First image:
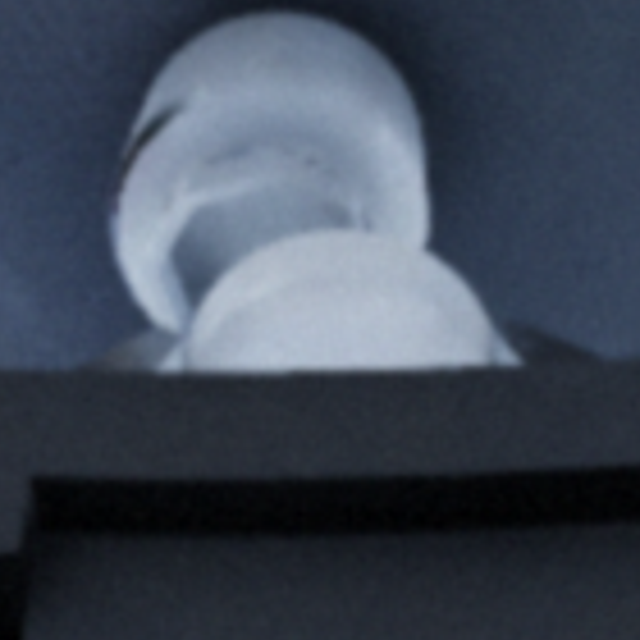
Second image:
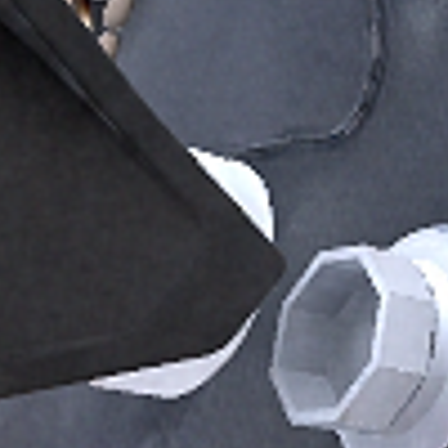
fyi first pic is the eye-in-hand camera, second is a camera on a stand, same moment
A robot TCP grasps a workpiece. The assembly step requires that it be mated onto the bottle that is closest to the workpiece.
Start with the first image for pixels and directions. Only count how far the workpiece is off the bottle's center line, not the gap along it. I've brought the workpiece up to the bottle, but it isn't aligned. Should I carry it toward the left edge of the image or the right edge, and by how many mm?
The left edge, 7.6 mm
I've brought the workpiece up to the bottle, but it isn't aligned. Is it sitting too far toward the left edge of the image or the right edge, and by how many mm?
The right edge, 7.6 mm
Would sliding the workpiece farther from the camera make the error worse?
Yes
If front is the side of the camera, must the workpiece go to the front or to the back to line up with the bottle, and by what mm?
To the front, 2.0 mm.
